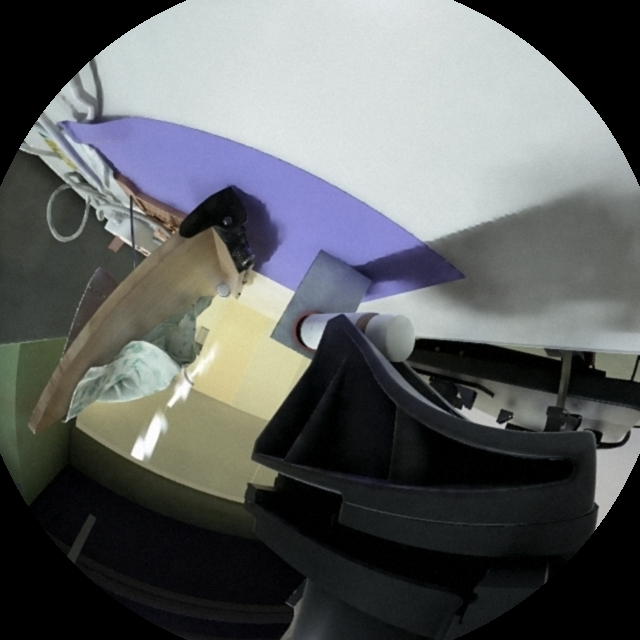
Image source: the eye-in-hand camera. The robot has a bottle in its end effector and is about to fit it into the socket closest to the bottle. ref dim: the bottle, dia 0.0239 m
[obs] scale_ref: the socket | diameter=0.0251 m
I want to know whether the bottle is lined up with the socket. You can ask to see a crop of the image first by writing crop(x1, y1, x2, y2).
crop(260, 240, 410, 390)
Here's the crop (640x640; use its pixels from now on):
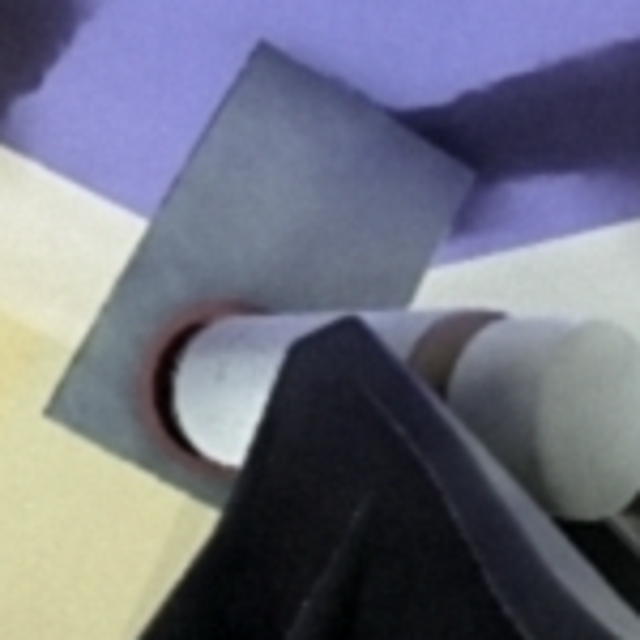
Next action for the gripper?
Swing the bottle's rear end 19 deg to the left and 3 deg toward the top of the picture, pivoting on its leading end. Then push it straight in.
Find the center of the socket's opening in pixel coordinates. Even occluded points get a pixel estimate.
x=226, y=388
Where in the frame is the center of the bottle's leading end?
x=230, y=390
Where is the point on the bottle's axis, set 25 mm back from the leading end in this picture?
x=316, y=397
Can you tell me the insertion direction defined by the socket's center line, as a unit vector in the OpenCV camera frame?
[-0.21, 0.06, 0.98]
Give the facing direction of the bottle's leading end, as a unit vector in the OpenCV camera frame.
[-0.51, 0.00, 0.86]
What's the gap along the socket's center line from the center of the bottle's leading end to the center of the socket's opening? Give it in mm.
Can't tell exactly from nearly end-on: roughly 0 to 15 mm. A look from the side would help.
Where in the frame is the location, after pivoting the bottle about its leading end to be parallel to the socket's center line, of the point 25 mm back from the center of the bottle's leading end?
x=263, y=388
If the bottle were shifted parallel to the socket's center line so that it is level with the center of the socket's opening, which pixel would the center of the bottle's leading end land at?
x=226, y=390
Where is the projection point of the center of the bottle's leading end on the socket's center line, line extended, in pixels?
x=230, y=388
